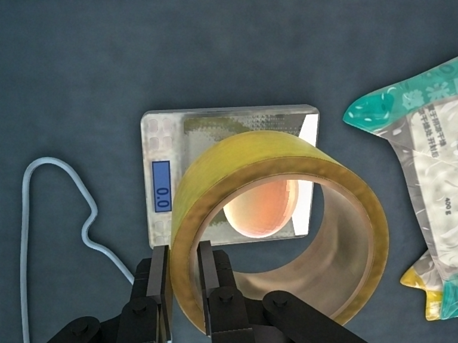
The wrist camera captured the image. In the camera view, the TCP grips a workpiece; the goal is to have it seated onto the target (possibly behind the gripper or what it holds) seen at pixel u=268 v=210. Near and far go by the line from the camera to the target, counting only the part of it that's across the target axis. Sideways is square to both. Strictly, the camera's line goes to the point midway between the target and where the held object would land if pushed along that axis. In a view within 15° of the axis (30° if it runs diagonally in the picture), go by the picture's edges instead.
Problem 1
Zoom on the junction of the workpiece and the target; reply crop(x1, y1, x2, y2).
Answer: crop(130, 63, 410, 343)
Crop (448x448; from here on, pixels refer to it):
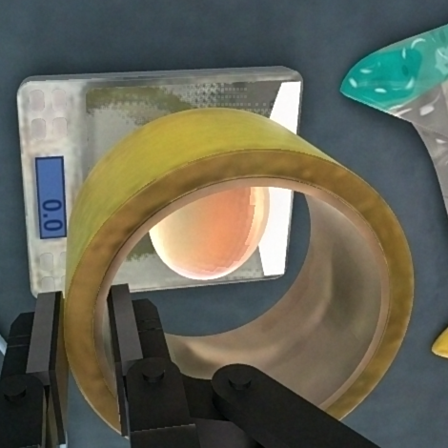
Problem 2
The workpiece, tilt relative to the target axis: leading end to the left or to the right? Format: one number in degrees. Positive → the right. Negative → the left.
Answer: 0
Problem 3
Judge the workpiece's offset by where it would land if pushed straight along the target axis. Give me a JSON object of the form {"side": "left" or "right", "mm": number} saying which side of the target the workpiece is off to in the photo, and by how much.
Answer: {"side": "left", "mm": 6.4}
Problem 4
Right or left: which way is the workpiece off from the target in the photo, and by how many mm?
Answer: Left, 6.4 mm
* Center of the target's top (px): (221, 235)
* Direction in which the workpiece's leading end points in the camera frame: [-0.14, -0.31, 0.94]
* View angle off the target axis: 29 deg
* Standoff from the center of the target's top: 3.7 mm
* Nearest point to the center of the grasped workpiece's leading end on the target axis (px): (224, 239)
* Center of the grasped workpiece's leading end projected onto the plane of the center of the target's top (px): (203, 238)
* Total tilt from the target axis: 0 deg
